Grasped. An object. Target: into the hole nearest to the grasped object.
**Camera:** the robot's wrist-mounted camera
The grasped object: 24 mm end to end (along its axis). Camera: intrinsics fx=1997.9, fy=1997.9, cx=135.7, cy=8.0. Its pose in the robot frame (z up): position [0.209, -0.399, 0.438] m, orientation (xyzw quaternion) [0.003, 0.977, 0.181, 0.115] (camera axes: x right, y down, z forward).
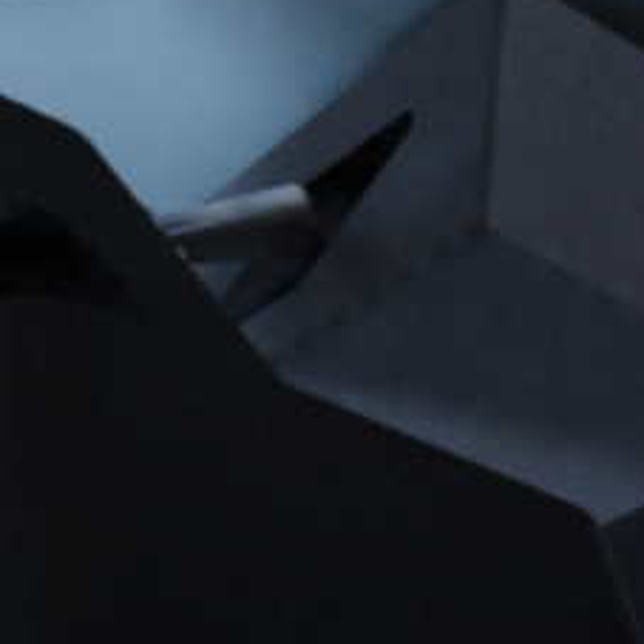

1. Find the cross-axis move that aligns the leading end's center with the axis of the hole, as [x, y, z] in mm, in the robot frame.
[-3.1, -5.8, -3.4]
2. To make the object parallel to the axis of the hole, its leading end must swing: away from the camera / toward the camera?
Away
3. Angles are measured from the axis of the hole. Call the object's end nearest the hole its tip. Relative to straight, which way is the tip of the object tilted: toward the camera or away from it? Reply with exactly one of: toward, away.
toward
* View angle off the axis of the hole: 66.0°
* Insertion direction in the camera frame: [0.84, 0.46, 0.29]
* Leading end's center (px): [238, 330]
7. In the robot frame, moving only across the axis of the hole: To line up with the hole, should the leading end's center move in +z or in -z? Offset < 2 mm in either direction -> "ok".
-z
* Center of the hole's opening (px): [297, 237]
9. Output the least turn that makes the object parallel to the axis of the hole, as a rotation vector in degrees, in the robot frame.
[-2, -2, 1]
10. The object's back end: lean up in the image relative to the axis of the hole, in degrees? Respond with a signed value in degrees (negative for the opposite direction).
1.8
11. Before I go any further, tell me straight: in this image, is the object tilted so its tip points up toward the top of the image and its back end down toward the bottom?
No
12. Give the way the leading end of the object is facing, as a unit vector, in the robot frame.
[-0.77, 0.59, -0.25]
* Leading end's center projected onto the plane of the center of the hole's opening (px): [246, 334]
